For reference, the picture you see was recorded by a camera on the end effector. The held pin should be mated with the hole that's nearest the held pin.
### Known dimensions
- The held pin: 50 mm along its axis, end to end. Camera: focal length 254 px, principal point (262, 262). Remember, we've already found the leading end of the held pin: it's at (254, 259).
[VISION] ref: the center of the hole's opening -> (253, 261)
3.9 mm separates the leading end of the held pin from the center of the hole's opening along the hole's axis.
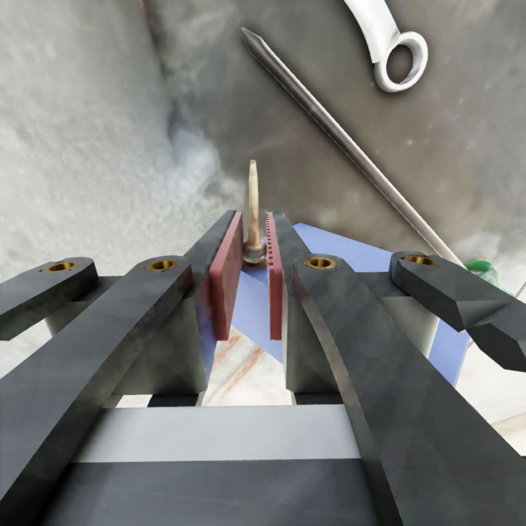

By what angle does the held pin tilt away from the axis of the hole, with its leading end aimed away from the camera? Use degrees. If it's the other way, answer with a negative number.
+11
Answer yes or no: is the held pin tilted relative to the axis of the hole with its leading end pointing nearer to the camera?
no
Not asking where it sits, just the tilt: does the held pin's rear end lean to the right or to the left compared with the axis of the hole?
left
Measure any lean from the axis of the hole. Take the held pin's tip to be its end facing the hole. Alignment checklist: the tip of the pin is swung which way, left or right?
right
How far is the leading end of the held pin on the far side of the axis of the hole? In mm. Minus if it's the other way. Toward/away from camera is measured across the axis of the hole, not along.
-5
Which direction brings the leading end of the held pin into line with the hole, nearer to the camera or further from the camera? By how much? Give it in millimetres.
further, 5 mm
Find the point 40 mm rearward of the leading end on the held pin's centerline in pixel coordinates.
(253, 184)
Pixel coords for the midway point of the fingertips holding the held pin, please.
(254, 234)
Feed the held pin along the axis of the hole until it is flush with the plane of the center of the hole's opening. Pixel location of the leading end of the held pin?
(254, 265)
